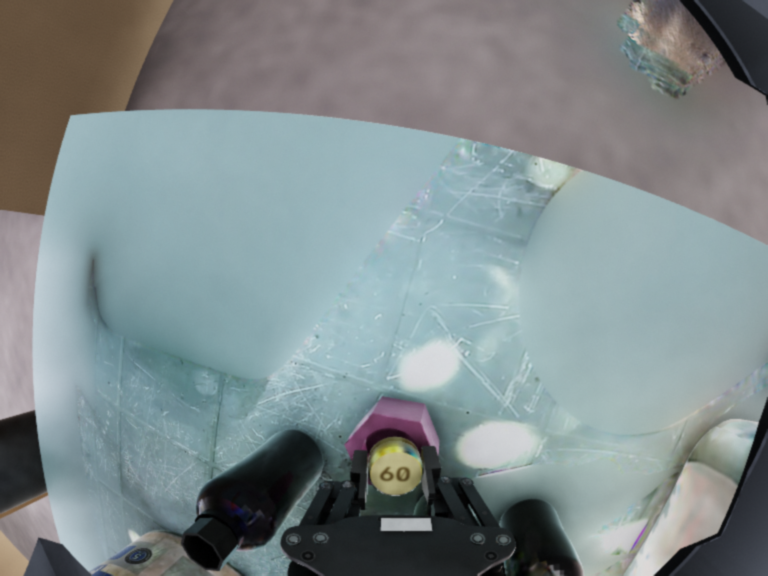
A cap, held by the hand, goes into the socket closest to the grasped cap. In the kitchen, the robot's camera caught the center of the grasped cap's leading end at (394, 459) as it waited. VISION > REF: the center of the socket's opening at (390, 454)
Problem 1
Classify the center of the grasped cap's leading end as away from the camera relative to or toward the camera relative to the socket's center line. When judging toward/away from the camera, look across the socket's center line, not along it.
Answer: Toward

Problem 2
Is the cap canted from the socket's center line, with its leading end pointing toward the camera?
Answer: No
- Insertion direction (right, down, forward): [0.17, -0.02, 0.99]
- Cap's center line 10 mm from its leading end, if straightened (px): (391, 467)
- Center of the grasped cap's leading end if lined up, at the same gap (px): (388, 459)
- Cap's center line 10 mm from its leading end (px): (394, 467)
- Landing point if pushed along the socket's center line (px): (395, 454)
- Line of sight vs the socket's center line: 28°

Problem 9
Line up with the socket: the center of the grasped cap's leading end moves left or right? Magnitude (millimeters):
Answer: 3.0 mm left

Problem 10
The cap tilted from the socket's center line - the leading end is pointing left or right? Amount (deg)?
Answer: 10° left

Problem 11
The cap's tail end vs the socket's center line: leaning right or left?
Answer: Right
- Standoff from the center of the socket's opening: 5.5 mm
